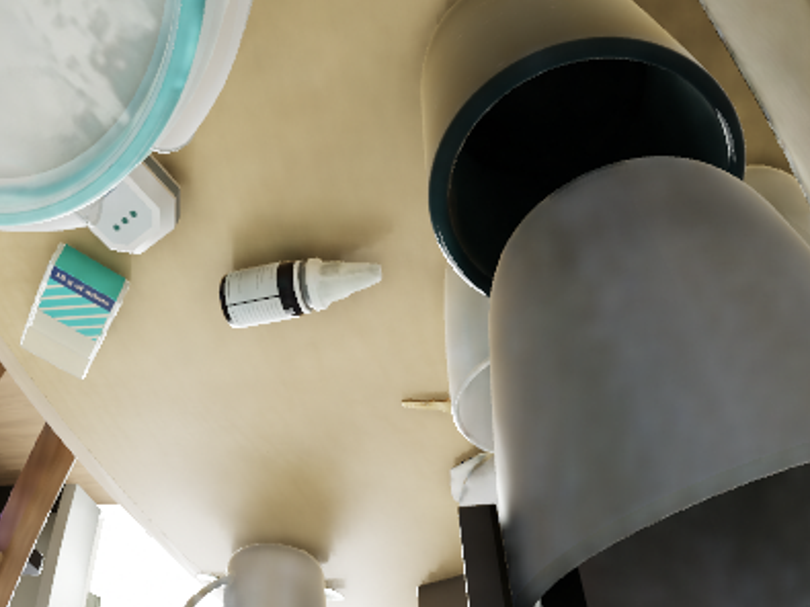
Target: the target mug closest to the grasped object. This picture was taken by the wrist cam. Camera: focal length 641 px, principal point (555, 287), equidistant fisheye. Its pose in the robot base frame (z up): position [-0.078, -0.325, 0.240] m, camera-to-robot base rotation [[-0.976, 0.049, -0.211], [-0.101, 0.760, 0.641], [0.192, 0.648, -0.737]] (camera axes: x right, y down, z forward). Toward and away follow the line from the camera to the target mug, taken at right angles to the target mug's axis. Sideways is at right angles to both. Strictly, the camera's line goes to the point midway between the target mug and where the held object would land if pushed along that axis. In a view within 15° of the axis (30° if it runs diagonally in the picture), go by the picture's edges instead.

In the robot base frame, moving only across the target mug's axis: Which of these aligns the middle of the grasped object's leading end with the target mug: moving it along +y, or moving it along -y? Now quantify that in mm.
-y, 6.4 mm
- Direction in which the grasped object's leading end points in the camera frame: [-0.18, -0.65, 0.74]
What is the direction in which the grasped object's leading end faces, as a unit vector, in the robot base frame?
[-0.01, 0.00, -1.00]
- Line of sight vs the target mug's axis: 36 degrees
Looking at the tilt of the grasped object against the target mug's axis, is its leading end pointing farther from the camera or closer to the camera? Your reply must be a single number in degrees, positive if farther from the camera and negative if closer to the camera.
0
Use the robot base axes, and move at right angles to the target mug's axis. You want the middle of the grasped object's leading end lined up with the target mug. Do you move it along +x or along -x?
+x
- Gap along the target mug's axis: 29.5 mm
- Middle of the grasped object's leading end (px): (637, 281)
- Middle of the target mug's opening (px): (596, 198)
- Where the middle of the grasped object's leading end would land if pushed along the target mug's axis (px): (608, 216)
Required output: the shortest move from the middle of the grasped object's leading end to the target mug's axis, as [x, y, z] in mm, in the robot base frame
[4.6, -6.4, 0.0]
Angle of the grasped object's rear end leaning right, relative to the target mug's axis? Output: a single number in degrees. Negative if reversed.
-1
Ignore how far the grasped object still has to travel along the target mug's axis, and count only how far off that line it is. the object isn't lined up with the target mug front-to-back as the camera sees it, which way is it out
back, away from the camera
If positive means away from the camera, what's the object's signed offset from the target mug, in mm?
+7.8 mm
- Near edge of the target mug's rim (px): (537, 73)
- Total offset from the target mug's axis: 7.9 mm
